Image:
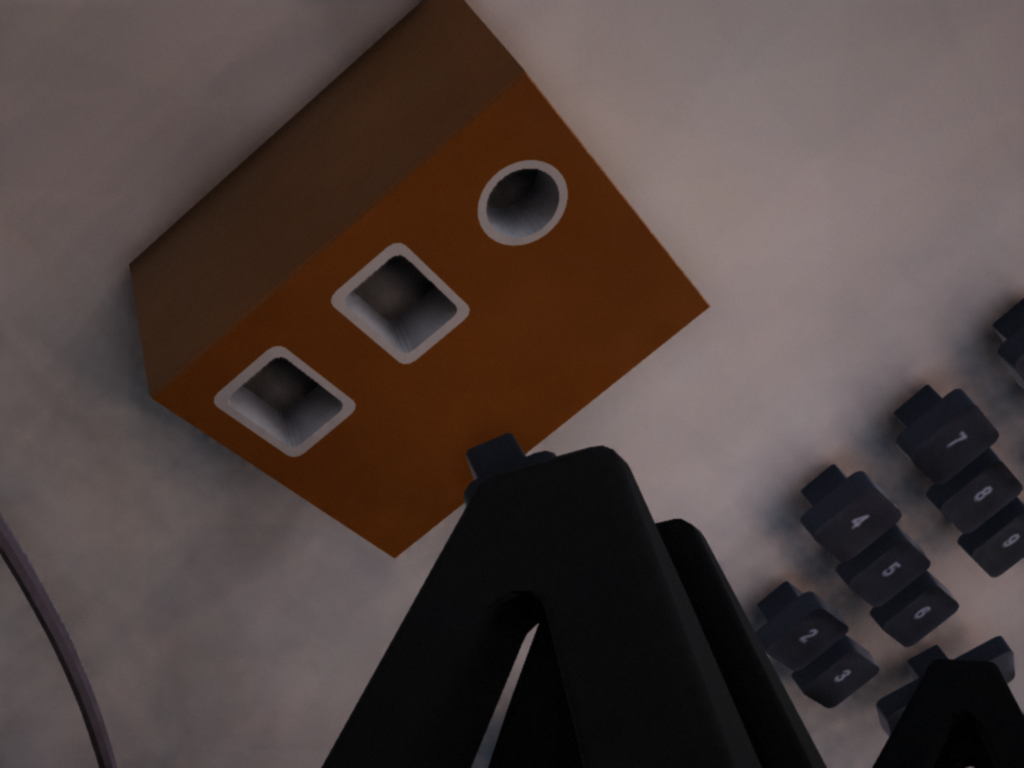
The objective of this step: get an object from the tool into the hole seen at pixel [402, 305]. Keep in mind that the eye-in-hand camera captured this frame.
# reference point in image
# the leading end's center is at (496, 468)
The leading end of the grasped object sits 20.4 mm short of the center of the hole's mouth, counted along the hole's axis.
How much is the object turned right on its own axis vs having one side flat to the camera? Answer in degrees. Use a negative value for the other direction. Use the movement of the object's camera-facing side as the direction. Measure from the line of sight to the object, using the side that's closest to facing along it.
8
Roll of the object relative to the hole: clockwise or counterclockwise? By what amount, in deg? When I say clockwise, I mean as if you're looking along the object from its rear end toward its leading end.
Clockwise, 24 degrees
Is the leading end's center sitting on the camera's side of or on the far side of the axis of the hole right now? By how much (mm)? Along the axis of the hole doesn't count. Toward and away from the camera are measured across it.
Far side, 9.6 mm
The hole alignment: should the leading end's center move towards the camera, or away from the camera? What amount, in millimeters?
Towards, 9.6 mm
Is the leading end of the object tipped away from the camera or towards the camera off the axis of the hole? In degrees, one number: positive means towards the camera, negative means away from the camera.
1
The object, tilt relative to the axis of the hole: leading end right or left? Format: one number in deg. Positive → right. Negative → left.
-2
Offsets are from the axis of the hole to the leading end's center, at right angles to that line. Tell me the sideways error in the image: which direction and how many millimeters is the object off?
Right, 1.6 mm
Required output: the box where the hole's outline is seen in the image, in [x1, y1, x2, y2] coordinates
[340, 251, 461, 356]
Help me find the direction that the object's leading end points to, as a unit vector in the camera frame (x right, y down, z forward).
[-0.36, -0.59, 0.73]
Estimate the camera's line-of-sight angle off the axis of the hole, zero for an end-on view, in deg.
37 degrees
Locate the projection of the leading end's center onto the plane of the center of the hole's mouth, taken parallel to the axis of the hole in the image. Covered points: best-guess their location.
(442, 358)
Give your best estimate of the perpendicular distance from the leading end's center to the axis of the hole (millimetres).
9.7 mm
